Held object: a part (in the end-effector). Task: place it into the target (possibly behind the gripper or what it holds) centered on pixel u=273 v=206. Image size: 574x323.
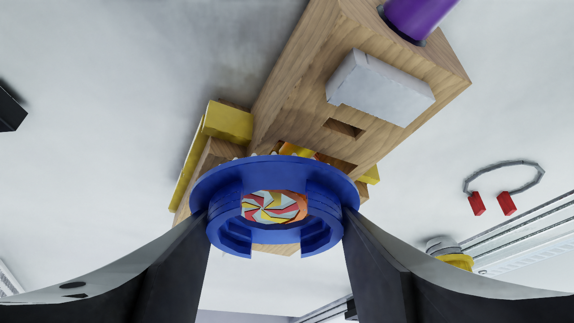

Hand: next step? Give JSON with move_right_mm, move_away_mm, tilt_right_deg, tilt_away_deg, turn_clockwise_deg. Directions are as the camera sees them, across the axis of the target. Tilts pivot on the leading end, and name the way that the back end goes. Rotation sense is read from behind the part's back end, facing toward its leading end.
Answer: {"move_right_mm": -1.2, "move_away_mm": 26.9, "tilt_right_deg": -1, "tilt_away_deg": 0, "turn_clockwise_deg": 0}
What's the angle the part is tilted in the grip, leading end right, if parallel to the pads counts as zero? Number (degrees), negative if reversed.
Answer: 0
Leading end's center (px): (275, 196)
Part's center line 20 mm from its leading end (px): (275, 234)
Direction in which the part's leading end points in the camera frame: [-0.02, -0.80, 0.61]
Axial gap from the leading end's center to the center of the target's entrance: 9.5 mm
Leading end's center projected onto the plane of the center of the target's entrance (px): (275, 180)
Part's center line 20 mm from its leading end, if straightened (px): (274, 234)
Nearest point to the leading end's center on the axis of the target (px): (272, 221)
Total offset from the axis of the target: 26.9 mm
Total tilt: 1°
